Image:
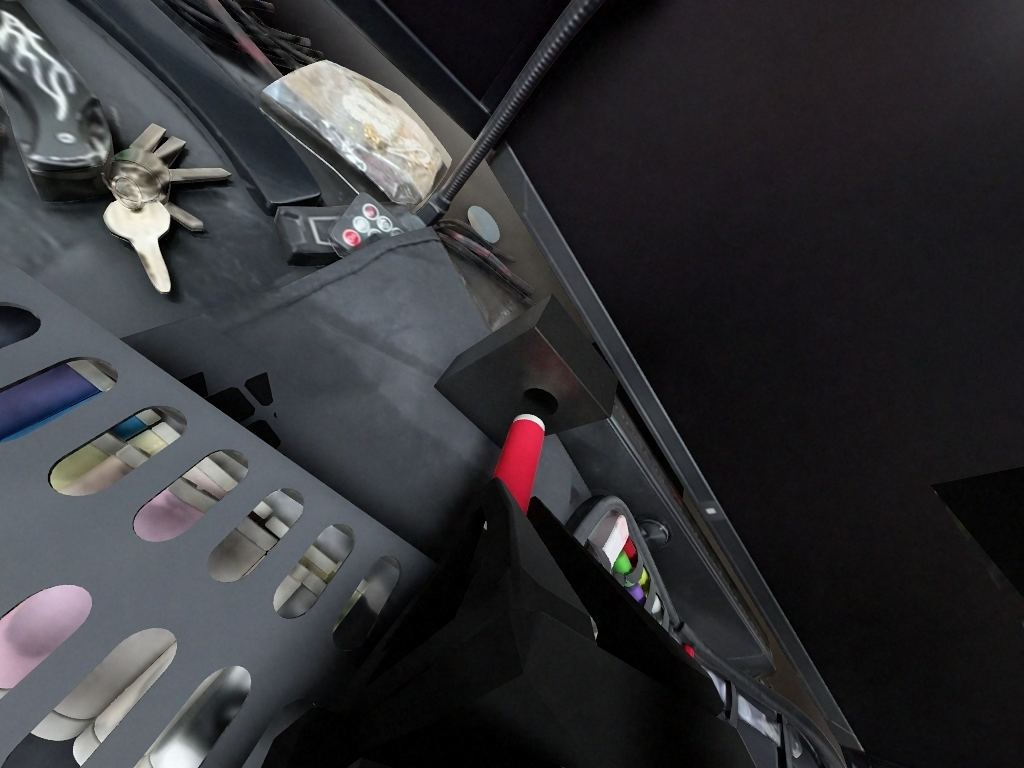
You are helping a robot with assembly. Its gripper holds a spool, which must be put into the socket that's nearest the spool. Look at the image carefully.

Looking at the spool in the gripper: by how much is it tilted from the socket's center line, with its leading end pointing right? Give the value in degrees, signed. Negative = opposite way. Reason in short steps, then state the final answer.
Leading end at (528, 425)
30 mm back along its center line: (515, 470)
If it were straight, that would be at (509, 473)
The difference has a component of 5.2 px right
At about 2.2 px/mm, that's 5.2 / 2.2 = 2.4 mm
Its back end leans asin(2.4 / 30) = 5° that way, so its leading end points left
Final answer: -5
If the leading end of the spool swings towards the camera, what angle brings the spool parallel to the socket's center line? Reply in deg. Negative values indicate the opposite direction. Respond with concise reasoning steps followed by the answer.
If it were straight, the spool would be seen about 53° from end-on
It's seen about 45° from end-on
Its back end leans 53 - 45 = 8° towards the camera, so its leading end points away from the camera
Final answer: 8
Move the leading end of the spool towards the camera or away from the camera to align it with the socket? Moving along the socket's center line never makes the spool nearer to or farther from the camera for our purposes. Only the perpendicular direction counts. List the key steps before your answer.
Leading end at (528, 425), socket at (539, 402)
Gap along the axis ≈ 16.0 mm
Pushed straight in, it lands at (537, 404)
Its miss has a component of 2.7 px away from the camera
Scale that way ≈ 1.2 px/mm
Offset = 2.7 / 1.2 = 2.3 mm
Final answer: towards
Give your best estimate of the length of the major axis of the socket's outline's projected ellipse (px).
38
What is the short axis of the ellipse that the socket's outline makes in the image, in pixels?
25
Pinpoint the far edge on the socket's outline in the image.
(535, 413)
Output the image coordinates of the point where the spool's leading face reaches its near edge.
(533, 414)
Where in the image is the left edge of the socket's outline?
(522, 395)
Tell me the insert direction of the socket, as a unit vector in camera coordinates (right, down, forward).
[0.34, -0.65, 0.68]
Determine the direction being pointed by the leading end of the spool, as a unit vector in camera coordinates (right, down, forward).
[0.24, -0.58, 0.78]
